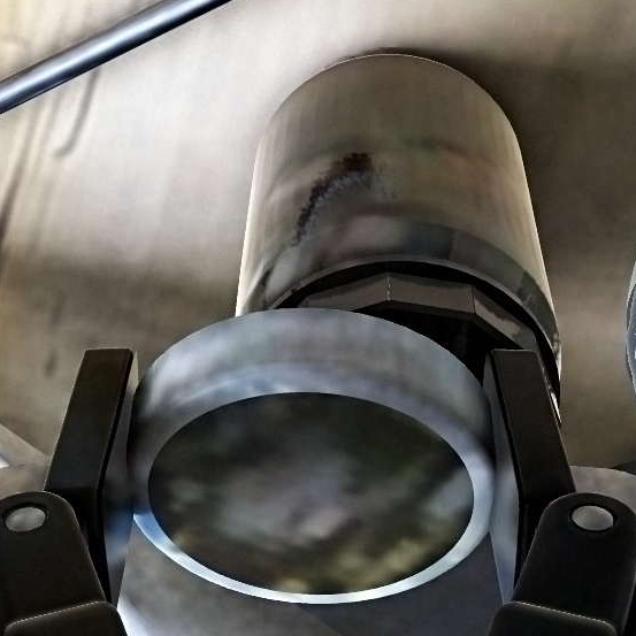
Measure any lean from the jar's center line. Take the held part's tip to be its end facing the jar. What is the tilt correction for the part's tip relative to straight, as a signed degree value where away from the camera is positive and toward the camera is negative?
+12°

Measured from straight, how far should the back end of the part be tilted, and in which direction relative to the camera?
12°, toward the camera

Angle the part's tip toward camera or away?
away

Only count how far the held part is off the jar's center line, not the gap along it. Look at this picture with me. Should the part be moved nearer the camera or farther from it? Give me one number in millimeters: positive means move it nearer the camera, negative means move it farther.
-4.7 mm

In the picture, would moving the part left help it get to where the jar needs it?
No

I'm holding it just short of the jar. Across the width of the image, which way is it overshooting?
To the left.

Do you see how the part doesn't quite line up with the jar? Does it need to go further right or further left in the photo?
It needs to go further right.
